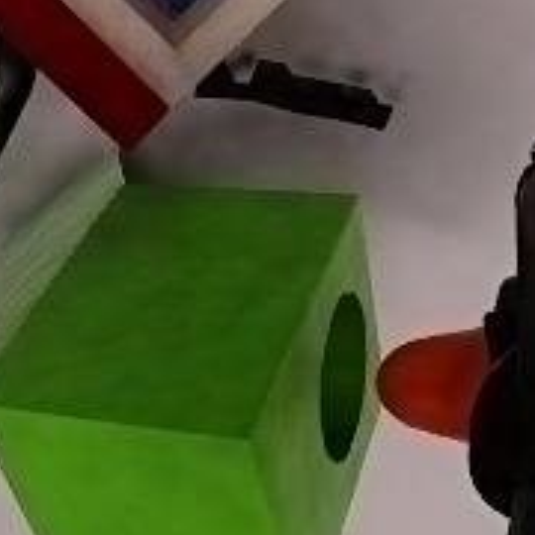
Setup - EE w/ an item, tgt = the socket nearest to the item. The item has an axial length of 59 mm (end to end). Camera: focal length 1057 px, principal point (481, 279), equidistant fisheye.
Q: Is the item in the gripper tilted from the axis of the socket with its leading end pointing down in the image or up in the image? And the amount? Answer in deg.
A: 1° down
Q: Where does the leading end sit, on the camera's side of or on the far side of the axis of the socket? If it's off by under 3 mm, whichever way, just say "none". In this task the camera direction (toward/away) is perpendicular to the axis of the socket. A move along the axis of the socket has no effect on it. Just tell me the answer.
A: Camera's side
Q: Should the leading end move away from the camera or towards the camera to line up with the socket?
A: Away
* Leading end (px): (376, 380)
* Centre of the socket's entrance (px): (344, 377)
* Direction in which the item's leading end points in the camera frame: [-0.99, -0.06, 0.12]
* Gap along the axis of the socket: 7.3 mm
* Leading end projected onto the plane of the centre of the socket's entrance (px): (336, 376)
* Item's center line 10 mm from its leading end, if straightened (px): (432, 385)
